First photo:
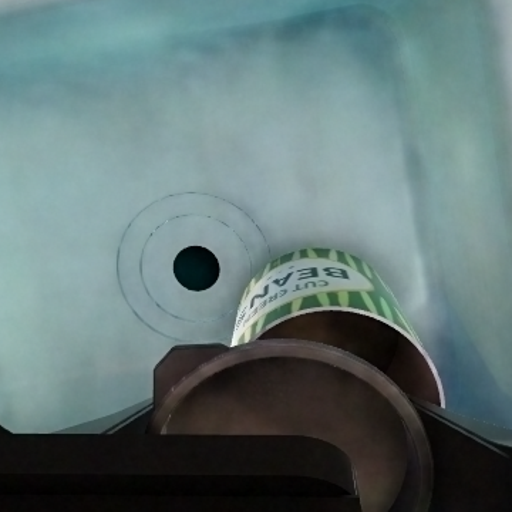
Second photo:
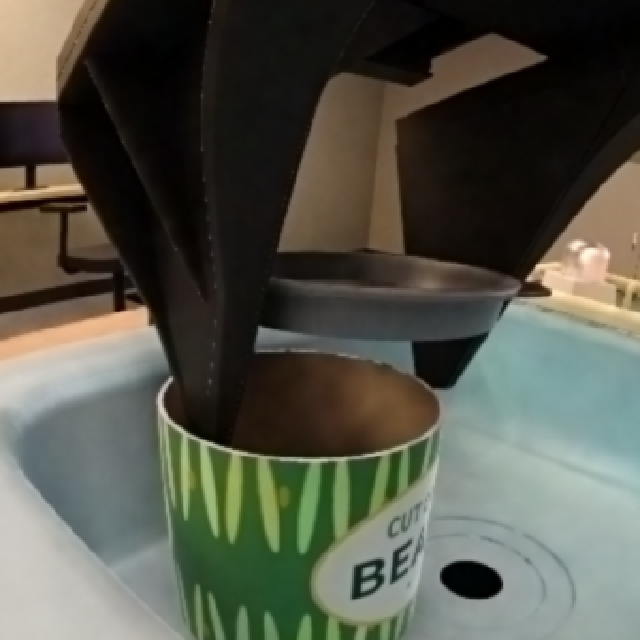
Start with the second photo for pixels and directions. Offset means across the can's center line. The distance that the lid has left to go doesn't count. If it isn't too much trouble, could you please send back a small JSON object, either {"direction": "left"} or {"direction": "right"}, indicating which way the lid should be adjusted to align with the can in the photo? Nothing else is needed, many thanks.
{"direction": "left"}
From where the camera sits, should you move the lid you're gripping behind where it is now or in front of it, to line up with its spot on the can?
In front
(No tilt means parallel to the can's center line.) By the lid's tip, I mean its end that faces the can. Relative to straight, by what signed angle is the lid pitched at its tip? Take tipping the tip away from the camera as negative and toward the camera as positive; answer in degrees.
+3°
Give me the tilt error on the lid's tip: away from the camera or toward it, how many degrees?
Toward the camera, 3°
